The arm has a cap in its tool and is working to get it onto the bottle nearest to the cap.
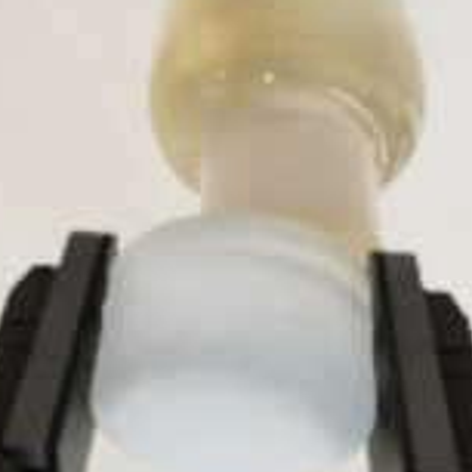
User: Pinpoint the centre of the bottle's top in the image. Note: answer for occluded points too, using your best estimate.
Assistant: [289, 267]
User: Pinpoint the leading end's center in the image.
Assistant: [238, 294]
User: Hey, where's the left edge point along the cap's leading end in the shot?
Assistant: [107, 290]
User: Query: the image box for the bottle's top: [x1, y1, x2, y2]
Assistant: [194, 206, 386, 321]
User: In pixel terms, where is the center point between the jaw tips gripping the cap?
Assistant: [239, 307]
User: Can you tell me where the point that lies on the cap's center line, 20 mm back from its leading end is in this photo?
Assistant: [232, 423]
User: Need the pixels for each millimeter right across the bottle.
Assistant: 5.5
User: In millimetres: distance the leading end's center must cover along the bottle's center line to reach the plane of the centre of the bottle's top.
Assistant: 16 mm
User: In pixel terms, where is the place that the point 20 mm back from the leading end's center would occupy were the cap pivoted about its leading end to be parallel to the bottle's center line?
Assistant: [234, 423]
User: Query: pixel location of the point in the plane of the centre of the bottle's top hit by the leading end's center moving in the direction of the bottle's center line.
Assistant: [241, 209]
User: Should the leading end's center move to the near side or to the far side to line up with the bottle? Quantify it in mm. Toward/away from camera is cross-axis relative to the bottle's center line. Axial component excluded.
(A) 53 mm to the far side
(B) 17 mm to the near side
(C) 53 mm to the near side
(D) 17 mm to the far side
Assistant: D
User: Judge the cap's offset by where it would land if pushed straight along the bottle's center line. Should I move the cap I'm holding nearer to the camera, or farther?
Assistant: I should move it farther.
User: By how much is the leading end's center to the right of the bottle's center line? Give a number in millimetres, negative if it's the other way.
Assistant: -9
